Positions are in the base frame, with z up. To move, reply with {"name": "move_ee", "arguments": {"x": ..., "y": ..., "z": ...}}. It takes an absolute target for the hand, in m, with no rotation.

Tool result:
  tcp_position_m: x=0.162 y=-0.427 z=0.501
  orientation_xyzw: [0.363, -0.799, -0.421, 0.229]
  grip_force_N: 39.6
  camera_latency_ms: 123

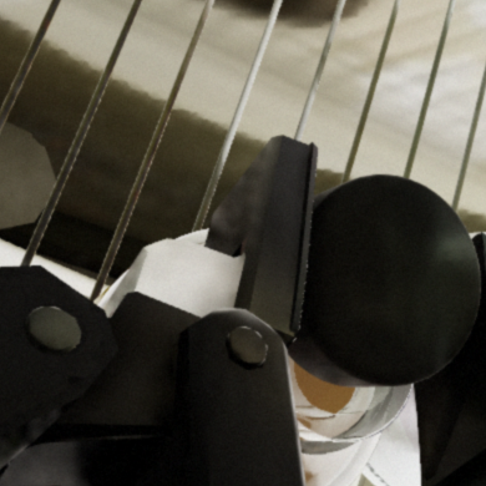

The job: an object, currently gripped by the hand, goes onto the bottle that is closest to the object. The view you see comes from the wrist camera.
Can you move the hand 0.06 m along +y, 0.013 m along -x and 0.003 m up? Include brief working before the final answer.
Now at x=0.162 y=-0.427 z=0.501
Move by x=-0.013 y=0.060 z=0.003
x: 0.162 - 0.013 = 0.149
y: -0.427 + 0.060 = -0.367
z: 0.501 + 0.003 = 0.504
Answer: {"name": "move_ee", "arguments": {"x": 0.149, "y": -0.367, "z": 0.504}}
